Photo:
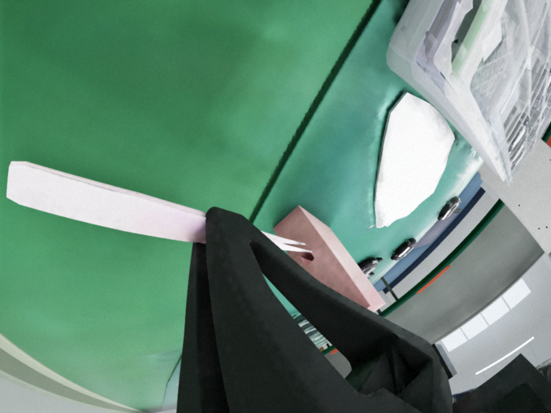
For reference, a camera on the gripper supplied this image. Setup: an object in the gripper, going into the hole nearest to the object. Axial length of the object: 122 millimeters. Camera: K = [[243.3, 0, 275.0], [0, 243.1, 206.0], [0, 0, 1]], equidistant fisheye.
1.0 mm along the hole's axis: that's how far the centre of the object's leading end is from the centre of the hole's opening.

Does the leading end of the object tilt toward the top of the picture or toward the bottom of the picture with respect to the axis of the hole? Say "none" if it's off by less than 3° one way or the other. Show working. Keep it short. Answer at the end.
Leading end at [308, 248]
50 mm back along its center line: [239, 236]
If it were straight, that would be at [245, 218]
The difference has a component of 18.3 px toward the bottom of the picture
At about 2.86 px/mm, that's 18.3 / 2.86 = 6.4 mm
Its tail end leans asin(6.4 / 50) = 7° that way, so its leading end points toward the top of the picture
Answer: up
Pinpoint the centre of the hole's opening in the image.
[307, 257]
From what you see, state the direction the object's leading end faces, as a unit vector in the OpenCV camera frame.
[0.59, 0.22, 0.78]
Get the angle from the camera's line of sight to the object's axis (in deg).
29°
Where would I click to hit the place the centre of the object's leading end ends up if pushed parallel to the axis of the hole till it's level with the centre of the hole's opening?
[309, 248]
